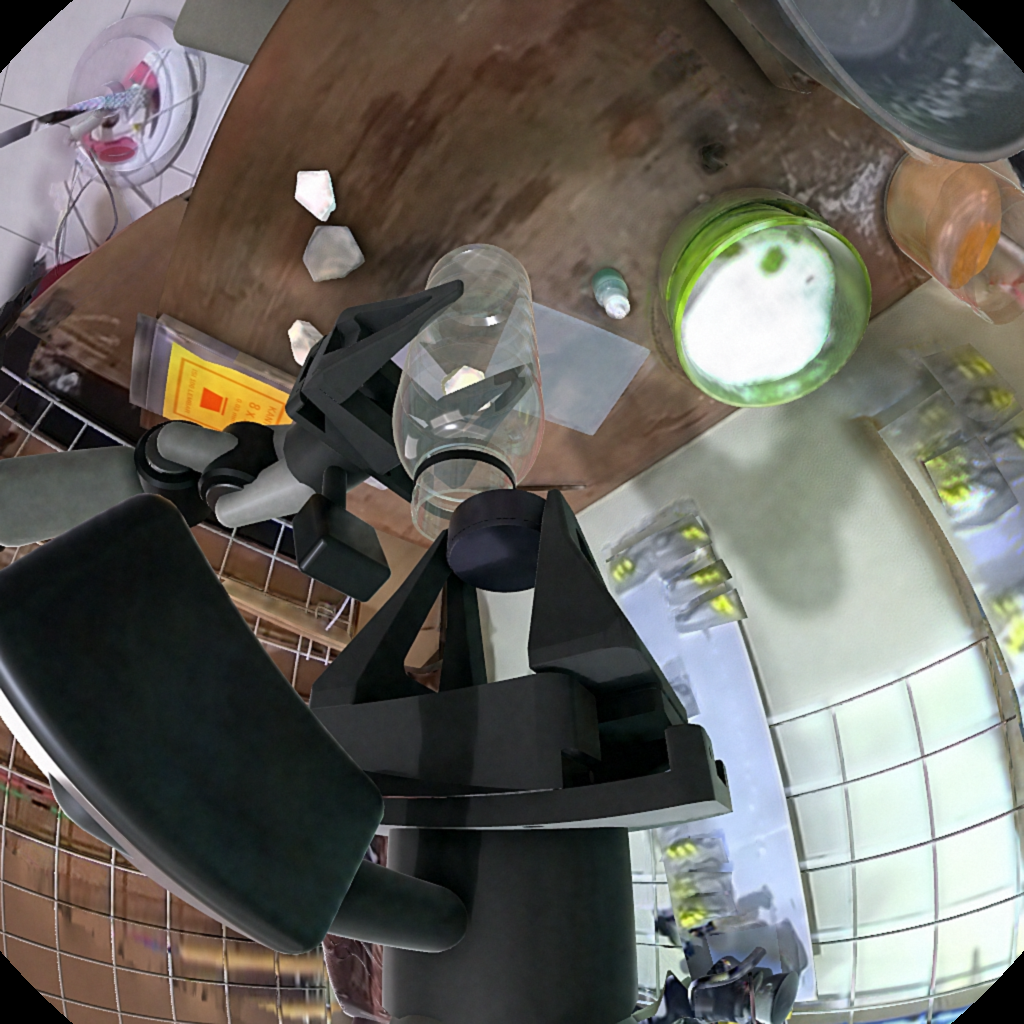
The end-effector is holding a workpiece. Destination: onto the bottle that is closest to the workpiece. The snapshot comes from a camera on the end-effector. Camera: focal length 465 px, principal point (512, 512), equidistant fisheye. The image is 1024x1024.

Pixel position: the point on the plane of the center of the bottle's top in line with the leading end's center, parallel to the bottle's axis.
(505, 514)

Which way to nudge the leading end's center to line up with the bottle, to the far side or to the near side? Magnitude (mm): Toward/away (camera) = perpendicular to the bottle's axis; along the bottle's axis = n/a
far side, 5 mm

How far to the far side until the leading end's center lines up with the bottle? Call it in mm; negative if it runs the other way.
5

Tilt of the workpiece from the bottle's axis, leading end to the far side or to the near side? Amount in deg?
far side, 7 degrees

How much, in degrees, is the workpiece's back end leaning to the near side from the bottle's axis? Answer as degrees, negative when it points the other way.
7

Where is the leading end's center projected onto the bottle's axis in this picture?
(461, 535)

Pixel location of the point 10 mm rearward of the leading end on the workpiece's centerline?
(505, 552)

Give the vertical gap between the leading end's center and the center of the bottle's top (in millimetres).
6 mm

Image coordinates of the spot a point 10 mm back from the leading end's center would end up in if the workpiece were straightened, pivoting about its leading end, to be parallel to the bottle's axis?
(505, 554)

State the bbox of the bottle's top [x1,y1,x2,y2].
[412, 489, 513, 547]

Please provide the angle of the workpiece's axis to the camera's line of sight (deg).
49 degrees

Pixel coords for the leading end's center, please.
(505, 529)

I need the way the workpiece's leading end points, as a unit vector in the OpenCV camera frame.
[-0.02, -0.73, 0.68]

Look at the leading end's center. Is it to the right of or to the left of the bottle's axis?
right

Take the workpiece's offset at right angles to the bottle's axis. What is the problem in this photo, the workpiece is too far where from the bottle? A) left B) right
B
